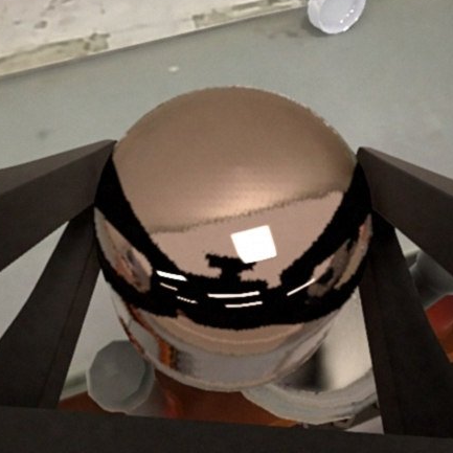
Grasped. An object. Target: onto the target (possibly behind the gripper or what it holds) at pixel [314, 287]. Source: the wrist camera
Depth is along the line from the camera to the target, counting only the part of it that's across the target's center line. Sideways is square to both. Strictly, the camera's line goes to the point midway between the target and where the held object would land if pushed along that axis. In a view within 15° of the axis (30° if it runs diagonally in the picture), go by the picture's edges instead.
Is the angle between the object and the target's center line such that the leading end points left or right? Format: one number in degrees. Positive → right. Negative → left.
0
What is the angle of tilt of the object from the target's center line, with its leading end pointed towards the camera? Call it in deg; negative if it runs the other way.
+1
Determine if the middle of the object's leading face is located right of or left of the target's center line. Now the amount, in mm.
left, 22 mm
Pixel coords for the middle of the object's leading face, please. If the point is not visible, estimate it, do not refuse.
(227, 260)
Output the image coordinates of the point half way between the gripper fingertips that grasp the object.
(235, 168)
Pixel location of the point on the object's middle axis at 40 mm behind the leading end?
(238, 176)
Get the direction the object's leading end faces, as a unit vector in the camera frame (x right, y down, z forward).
[-0.06, 0.61, 0.79]
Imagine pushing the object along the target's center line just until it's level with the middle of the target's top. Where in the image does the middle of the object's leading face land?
(227, 266)
